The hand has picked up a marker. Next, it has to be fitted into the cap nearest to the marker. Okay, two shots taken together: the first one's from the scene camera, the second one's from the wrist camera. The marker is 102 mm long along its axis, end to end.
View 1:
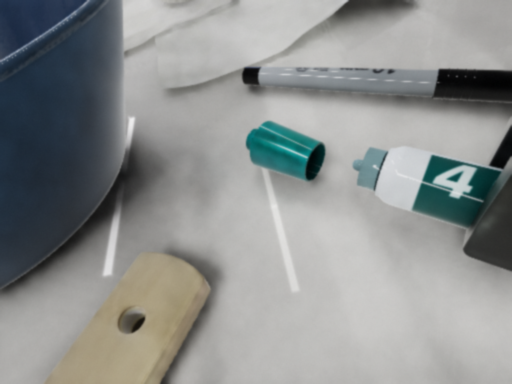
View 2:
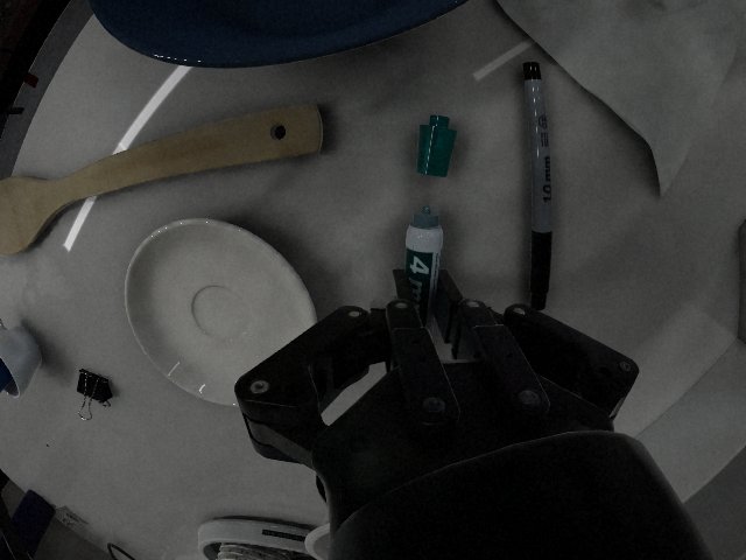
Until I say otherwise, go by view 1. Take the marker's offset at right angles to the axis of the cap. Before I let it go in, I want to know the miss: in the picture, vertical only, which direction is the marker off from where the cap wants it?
Up
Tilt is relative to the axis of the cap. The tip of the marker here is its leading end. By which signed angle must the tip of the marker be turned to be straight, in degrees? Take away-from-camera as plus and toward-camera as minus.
+4.7°
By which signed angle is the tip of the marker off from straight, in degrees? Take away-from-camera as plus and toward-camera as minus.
-4.7°
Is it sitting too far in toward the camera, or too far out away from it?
Too far in toward the camera
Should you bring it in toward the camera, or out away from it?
Out away from it
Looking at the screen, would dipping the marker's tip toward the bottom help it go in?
No
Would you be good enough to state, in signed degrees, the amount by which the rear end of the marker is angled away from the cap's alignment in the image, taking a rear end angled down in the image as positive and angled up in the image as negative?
-3.6°
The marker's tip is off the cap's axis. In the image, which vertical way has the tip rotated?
Down
